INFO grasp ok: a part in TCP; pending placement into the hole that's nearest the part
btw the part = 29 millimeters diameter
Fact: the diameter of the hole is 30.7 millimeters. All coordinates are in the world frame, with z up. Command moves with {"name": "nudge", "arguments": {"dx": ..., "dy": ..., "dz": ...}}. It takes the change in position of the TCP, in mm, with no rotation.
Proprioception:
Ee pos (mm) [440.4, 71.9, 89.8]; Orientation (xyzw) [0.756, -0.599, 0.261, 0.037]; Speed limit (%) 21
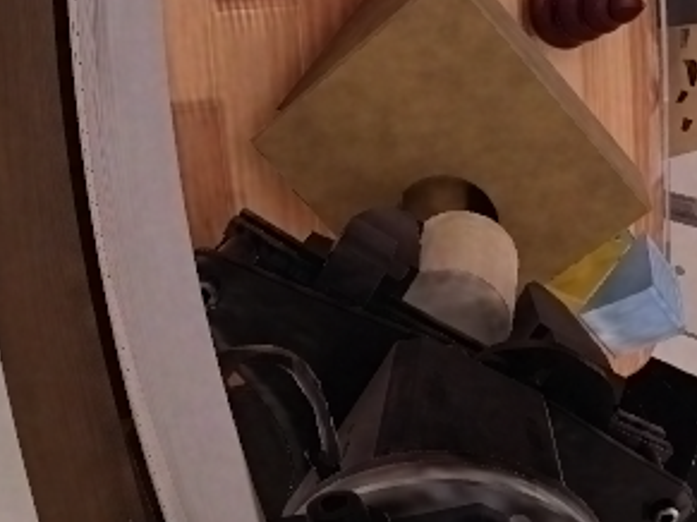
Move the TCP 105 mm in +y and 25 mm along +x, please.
{"name": "nudge", "arguments": {"dx": 25.0, "dy": 105.0, "dz": 0.0}}
